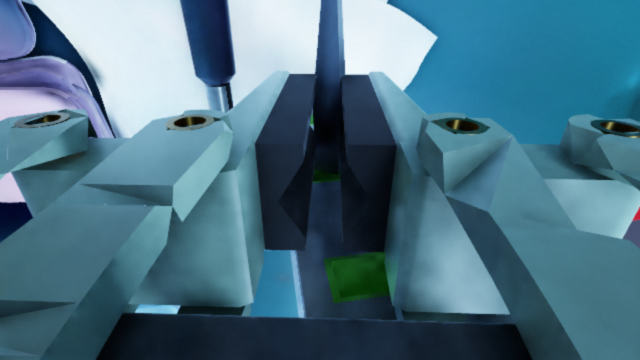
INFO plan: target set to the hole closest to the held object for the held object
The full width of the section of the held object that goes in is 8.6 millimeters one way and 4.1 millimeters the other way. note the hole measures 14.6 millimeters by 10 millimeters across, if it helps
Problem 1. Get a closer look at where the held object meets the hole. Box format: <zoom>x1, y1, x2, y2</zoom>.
<zoom>240, 60, 390, 210</zoom>
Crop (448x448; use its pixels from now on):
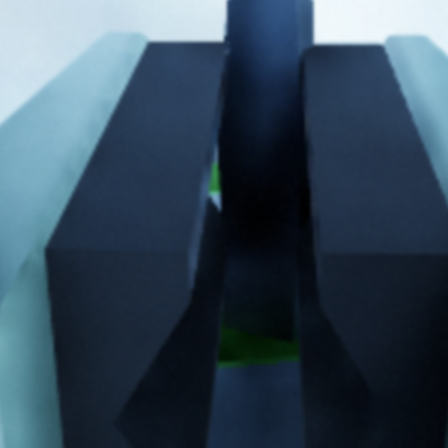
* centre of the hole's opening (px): (271, 332)
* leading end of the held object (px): (266, 328)
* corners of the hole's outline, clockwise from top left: (197, 315), (327, 303), (350, 350), (210, 363)
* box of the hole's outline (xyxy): [197, 303, 350, 363]
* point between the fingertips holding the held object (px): (263, 159)
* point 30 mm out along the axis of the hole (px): (275, 48)
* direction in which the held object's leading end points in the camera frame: [0.00, 0.89, 0.46]
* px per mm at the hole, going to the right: 9.4
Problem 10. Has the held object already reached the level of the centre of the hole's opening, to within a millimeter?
yes
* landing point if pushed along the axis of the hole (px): (266, 334)
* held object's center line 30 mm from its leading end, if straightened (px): (269, 42)
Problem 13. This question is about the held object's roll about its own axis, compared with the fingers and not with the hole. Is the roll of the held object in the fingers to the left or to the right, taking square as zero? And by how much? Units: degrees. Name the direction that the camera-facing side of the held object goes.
left, 26°
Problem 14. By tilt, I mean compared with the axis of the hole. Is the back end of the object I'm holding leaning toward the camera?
No.
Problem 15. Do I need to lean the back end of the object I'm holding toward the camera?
Yes.
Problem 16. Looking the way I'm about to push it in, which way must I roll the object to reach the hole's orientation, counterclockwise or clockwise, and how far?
Counterclockwise, 37°.
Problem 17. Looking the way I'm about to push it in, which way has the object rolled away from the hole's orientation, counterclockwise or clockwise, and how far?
Clockwise, 37°.
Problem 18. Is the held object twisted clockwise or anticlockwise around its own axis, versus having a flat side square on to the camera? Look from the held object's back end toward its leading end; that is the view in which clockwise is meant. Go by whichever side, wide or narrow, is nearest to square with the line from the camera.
clockwise
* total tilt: 5°
